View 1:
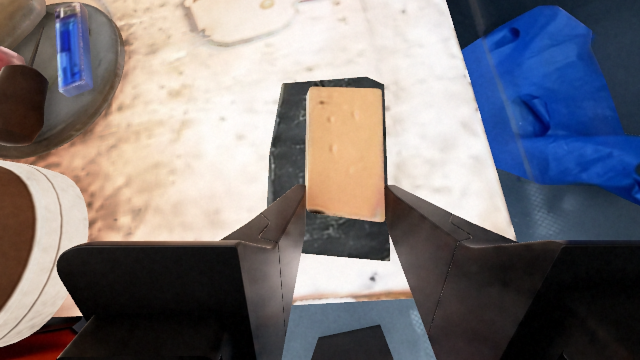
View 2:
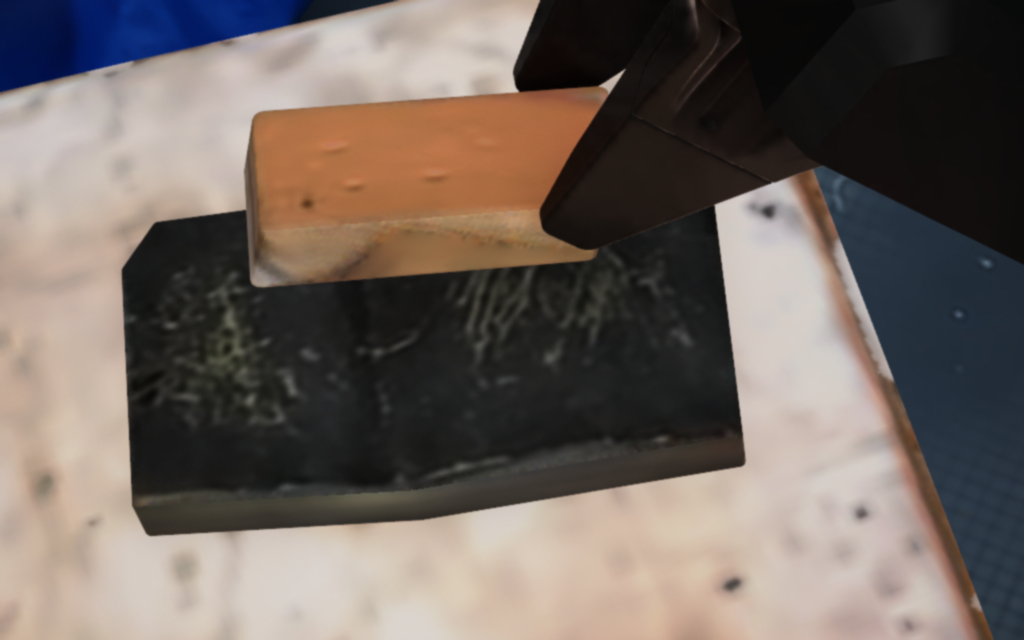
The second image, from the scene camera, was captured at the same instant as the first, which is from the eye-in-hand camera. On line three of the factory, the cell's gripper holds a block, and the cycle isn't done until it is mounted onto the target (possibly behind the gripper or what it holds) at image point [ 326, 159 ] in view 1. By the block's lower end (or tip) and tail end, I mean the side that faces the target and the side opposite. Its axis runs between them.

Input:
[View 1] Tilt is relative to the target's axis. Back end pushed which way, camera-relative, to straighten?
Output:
Away from the camera.
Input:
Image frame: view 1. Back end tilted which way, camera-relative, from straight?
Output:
Toward the camera.
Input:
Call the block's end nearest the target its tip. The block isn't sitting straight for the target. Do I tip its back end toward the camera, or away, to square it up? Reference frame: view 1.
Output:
Away
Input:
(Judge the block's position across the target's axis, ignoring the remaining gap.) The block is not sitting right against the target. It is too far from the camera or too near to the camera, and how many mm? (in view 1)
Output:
Too near to the camera, by 5.2 mm.
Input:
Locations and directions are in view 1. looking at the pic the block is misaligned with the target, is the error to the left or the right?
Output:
to the right
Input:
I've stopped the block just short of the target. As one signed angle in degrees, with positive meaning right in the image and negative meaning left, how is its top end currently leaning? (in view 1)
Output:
9°
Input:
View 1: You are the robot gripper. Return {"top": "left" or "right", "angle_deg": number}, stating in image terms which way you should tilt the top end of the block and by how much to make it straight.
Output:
{"top": "left", "angle_deg": 9}
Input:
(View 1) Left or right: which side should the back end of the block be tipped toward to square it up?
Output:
Left
